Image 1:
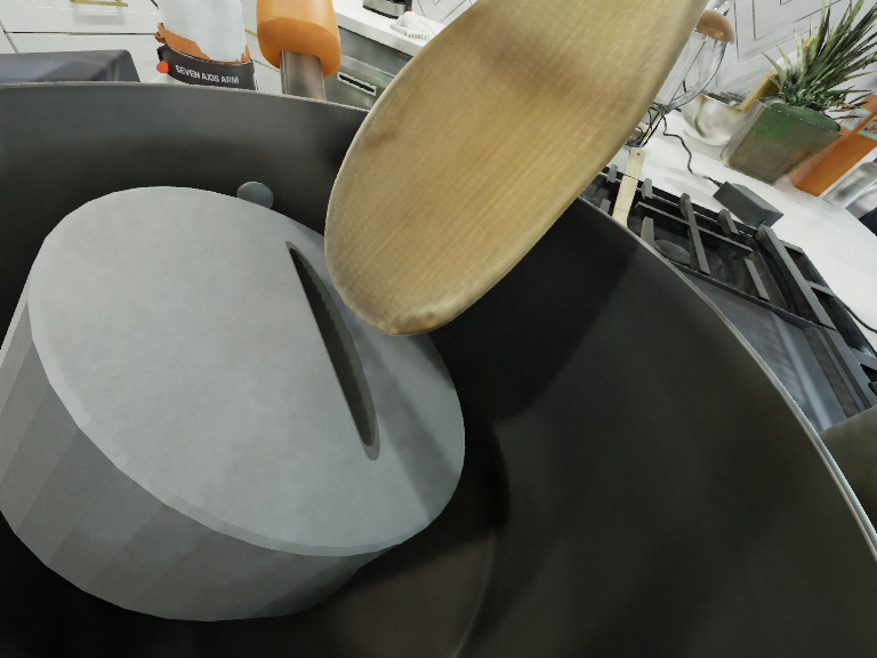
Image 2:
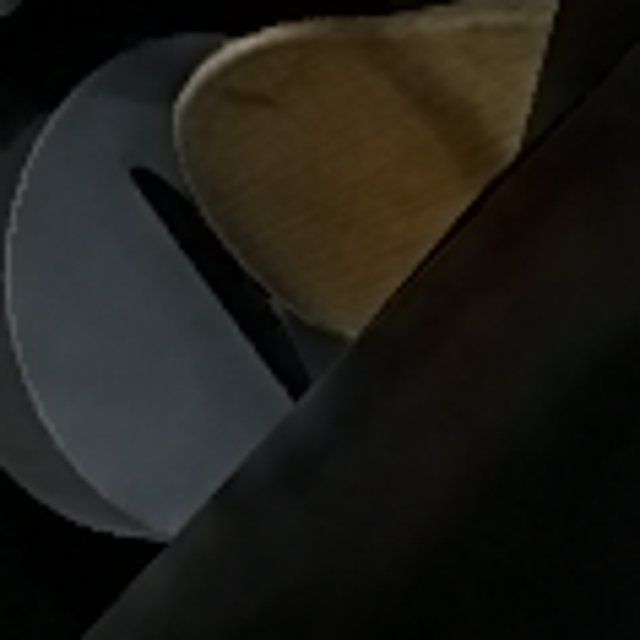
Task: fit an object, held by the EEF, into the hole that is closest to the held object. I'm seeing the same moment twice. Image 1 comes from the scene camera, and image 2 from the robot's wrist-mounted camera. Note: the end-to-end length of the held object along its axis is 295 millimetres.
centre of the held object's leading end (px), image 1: x=345, y=297
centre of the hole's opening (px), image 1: x=334, y=332
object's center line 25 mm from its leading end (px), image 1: x=409, y=221
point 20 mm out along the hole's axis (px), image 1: x=387, y=276
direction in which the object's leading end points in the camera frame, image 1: [-0.67, 0.70, 0.24]
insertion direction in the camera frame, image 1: [-0.70, 0.62, 0.35]
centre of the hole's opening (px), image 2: x=235, y=287
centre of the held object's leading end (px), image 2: x=235, y=243
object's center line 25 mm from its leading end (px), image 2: x=315, y=210
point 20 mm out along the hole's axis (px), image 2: x=301, y=280
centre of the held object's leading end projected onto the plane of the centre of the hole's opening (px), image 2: x=219, y=246
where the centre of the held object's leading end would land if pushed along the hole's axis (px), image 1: x=333, y=310
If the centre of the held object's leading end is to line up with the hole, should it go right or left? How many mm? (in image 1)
3.9 mm right
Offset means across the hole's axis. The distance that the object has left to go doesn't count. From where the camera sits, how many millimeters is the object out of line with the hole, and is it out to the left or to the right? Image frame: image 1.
3.9 mm, to the left
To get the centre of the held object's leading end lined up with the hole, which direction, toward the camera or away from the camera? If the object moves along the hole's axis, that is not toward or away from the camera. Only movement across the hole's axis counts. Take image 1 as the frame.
toward
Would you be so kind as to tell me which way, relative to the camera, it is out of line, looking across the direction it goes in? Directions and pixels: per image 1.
Away from the camera
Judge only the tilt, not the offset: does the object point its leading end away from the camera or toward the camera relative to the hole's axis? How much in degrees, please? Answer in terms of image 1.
8 degrees toward
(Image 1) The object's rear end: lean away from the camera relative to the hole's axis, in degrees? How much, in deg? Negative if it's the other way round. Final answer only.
+8
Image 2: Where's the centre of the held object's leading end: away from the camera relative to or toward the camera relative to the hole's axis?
toward
